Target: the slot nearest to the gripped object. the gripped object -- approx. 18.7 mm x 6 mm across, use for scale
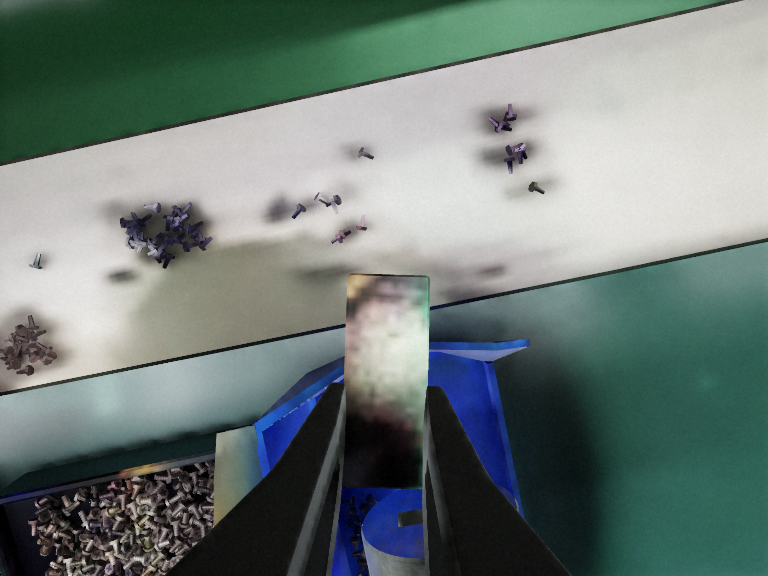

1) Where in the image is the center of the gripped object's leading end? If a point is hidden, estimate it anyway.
[382, 485]

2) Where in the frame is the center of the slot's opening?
[438, 513]

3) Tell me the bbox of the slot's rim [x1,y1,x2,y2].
[397, 499, 481, 527]

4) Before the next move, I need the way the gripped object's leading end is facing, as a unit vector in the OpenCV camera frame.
[-0.03, 1.00, -0.08]

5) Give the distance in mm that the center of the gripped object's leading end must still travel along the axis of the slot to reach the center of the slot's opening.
13.1 mm

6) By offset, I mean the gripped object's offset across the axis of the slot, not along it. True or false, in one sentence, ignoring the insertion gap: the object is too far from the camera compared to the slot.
False, it is not too far from the camera.

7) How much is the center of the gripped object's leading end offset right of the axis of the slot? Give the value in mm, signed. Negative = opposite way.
-11.4

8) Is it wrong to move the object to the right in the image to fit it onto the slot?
No

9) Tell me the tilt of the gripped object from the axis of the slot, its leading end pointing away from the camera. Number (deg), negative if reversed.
-10.8

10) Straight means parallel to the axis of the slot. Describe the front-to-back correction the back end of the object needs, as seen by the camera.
Leaning toward the camera

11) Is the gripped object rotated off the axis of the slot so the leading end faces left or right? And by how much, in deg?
12.7° left

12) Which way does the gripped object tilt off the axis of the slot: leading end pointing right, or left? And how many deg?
12.7° left
